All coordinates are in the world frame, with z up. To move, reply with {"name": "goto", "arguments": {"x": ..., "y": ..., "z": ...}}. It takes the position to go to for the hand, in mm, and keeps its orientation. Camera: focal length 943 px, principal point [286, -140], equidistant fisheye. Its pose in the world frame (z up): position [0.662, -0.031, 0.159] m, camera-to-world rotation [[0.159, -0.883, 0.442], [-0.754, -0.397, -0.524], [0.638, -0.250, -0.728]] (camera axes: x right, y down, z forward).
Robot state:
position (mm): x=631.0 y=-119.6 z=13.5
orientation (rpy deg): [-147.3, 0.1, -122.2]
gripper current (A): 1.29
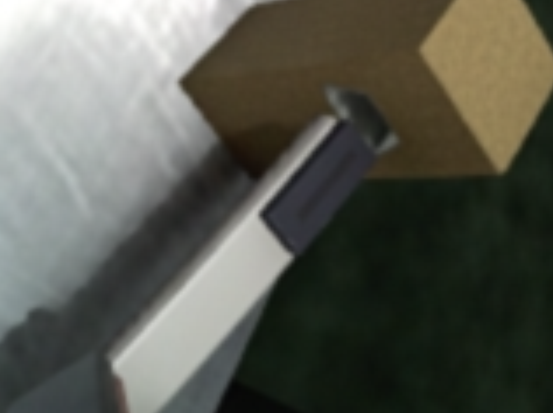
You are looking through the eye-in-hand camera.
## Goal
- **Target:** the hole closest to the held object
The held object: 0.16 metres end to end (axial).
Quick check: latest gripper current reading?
1.29 A
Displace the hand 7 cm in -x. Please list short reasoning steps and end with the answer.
Now at x=631.0 y=-119.6 z=13.5
Move by x=-70.0 y=0.0 z=0.0
x: 631.0 - 70.0 = 561.0
y: -119.6 + 0.0 = -119.6
z: 13.5 + 0.0 = 13.5
Answer: {"name": "goto", "arguments": {"x": 561.0, "y": -119.6, "z": 13.5}}
